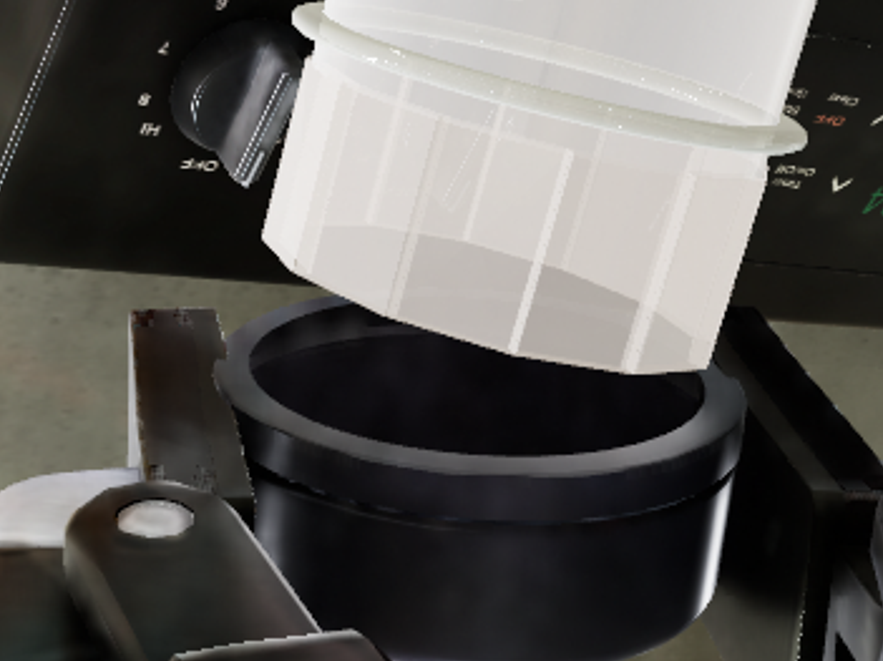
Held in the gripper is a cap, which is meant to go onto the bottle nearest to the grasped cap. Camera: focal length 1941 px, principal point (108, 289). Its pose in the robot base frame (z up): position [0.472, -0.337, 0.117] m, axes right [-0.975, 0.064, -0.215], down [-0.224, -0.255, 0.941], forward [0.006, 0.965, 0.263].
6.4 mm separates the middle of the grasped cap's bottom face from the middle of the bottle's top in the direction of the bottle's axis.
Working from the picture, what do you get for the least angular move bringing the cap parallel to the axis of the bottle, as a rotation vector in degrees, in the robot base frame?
[4, 12, 0]
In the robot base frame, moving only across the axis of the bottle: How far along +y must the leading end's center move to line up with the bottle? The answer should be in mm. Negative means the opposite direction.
0
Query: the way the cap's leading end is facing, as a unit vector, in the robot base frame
[0.21, -0.07, -0.97]
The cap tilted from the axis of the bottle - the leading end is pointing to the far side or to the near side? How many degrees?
Near side, 6°
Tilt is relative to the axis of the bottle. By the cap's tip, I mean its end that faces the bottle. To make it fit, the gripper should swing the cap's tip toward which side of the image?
Right
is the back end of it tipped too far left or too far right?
right
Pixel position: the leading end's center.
(473, 367)
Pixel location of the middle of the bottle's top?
(485, 289)
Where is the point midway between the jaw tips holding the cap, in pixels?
(428, 409)
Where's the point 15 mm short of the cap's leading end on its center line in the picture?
(463, 539)
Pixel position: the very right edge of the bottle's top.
(714, 352)
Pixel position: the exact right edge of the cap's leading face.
(747, 392)
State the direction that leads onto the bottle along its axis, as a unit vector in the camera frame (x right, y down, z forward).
[0.21, -0.94, -0.26]
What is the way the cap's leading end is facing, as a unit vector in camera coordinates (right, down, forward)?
[0.00, -0.95, -0.32]
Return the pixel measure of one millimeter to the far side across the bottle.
2.8
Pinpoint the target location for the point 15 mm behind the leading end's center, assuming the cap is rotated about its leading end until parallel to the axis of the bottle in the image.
(424, 539)
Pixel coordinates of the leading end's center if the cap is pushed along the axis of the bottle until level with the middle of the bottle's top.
(495, 291)
